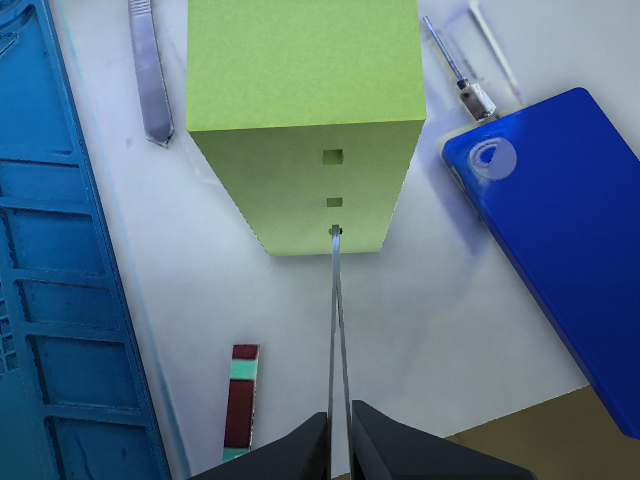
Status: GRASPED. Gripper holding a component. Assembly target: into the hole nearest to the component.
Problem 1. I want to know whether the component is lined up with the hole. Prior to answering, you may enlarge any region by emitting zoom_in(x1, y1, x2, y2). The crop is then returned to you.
zoom_in(270, 170, 430, 330)
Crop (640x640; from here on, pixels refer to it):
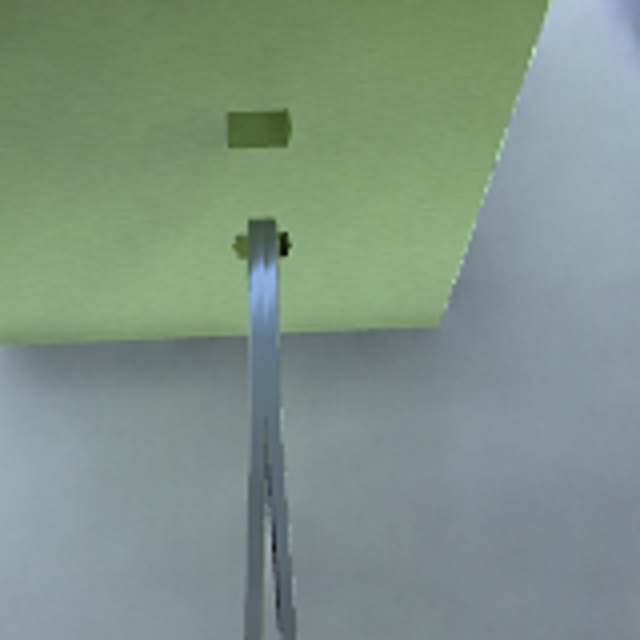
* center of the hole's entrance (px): [257, 130]
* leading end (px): [262, 225]
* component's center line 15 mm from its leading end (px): [266, 416]
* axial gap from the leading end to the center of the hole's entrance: 8 mm
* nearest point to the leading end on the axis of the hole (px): [262, 231]
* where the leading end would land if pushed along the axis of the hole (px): [257, 123]
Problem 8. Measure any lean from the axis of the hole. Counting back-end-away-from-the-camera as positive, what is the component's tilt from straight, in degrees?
-7.6 degrees
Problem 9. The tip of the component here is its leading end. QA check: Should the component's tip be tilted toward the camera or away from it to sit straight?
The tip should be tilted 7.6° toward the camera.
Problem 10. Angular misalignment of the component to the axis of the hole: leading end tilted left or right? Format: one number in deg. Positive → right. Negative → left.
1.2
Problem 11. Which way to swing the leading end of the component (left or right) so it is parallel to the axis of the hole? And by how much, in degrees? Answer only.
1.2° left
